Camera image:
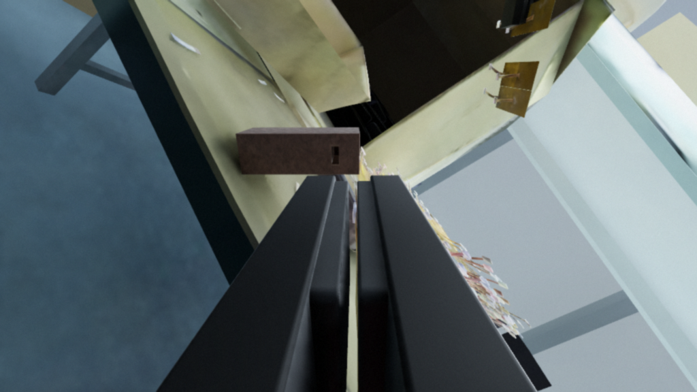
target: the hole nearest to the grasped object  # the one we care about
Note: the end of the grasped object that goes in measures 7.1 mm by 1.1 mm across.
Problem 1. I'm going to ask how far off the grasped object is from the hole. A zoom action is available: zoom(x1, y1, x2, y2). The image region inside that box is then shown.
zoom(310, 130, 420, 240)
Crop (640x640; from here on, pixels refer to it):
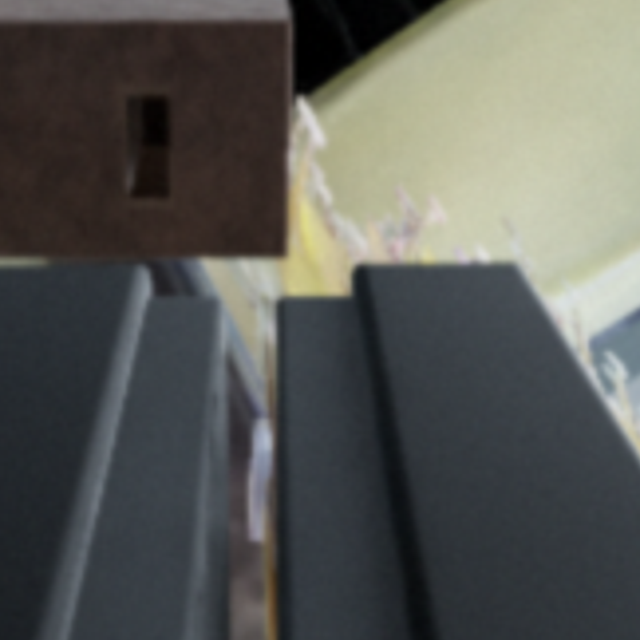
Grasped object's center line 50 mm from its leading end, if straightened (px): [271, 569]
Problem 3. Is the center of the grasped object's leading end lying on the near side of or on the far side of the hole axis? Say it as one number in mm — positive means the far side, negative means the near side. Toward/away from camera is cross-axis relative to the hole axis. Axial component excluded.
+13.7
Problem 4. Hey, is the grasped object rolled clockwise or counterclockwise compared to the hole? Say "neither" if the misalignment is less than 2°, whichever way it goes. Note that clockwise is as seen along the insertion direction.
Clockwise
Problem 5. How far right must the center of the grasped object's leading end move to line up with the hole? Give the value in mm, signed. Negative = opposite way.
-12.3
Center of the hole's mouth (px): [148, 147]
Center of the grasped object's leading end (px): [262, 318]
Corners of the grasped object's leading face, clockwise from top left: [260, 281], [271, 282], [265, 353], [254, 352]
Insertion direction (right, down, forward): [0.01, -0.36, 0.93]
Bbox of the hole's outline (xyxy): [125, 95, 169, 199]
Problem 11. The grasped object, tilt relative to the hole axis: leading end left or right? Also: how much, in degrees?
0°
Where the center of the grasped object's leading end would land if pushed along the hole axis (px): [261, 295]
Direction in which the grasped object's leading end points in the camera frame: [0.01, -0.34, 0.94]
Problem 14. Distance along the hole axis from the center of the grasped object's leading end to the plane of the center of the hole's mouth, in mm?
Hard to tell when looking along the axis: roughly 0 to 13 mm. A look from the side would settle it.
